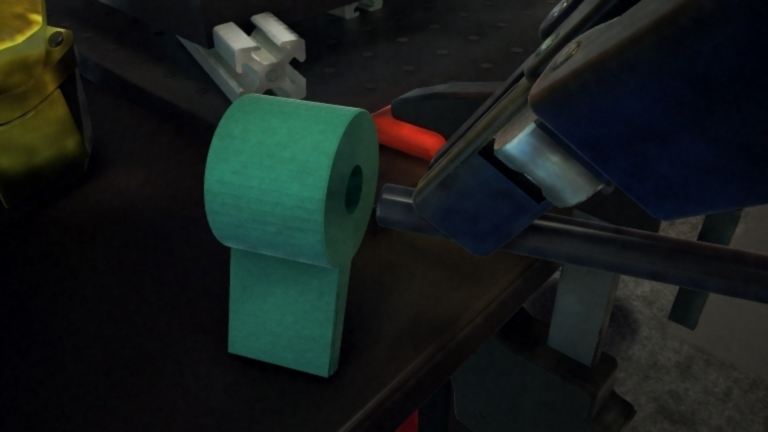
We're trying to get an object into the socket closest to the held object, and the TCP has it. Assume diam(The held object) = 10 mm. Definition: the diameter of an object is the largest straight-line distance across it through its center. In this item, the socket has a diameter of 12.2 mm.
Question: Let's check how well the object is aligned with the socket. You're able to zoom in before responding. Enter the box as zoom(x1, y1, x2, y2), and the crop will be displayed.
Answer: zoom(290, 130, 420, 260)
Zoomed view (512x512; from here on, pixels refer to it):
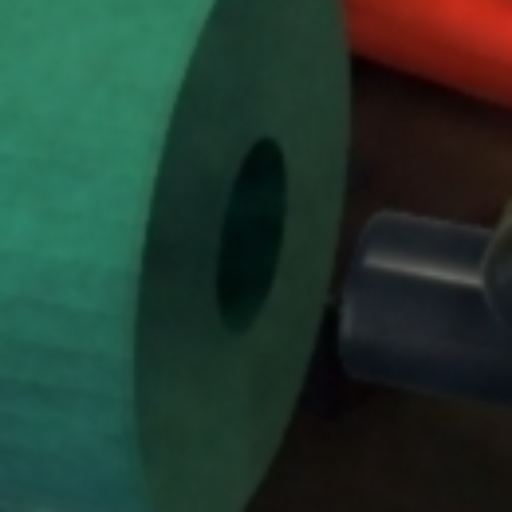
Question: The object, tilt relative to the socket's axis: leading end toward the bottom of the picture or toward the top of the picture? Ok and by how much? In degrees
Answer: 1° up
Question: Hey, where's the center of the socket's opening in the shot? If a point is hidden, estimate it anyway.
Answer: [253, 236]
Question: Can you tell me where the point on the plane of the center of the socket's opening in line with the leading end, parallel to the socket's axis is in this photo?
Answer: [240, 270]
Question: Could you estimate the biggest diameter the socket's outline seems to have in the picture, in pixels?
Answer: 203
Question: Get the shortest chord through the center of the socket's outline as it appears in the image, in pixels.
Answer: 61
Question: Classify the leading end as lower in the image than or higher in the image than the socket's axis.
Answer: lower
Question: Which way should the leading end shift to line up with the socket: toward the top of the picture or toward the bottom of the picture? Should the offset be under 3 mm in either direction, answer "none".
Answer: none
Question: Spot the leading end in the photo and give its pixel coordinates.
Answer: [363, 293]
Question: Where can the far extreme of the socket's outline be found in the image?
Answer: [282, 242]
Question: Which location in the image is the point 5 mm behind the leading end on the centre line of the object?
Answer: [445, 308]
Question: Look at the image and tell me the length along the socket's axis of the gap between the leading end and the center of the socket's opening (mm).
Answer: 7.7
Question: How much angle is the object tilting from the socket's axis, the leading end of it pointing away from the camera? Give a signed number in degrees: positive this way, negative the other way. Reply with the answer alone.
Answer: -1
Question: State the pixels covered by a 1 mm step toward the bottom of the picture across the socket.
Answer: 16.7
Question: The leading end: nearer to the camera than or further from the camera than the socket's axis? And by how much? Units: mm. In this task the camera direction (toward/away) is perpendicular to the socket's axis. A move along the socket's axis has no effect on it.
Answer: 1.3 mm nearer
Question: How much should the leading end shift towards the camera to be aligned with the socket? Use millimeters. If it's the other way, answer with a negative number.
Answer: -1.3
